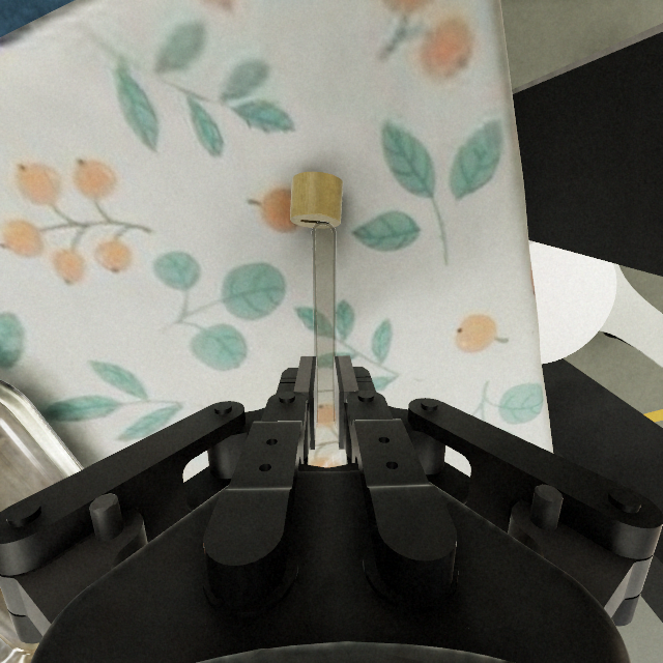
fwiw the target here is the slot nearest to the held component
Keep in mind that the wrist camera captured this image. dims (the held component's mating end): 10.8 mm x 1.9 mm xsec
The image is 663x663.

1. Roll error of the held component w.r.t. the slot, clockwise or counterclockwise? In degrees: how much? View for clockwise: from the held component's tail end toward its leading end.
13.7 degrees clockwise
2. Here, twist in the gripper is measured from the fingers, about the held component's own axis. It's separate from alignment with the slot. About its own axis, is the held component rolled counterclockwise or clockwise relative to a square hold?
Clockwise
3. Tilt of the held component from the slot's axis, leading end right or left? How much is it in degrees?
3.7 degrees left
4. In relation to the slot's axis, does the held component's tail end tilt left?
No
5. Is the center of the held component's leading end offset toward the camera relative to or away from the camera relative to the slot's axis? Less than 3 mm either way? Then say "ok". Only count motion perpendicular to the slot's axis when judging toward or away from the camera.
Toward
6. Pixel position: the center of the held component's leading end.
[323, 221]
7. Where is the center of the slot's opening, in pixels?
[315, 221]
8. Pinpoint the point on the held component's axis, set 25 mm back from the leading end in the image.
[324, 279]
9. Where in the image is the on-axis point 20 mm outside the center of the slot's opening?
[312, 267]
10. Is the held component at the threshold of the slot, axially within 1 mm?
Yes
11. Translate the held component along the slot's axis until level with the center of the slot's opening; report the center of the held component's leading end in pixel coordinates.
[323, 219]
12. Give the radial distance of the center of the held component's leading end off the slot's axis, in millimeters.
6
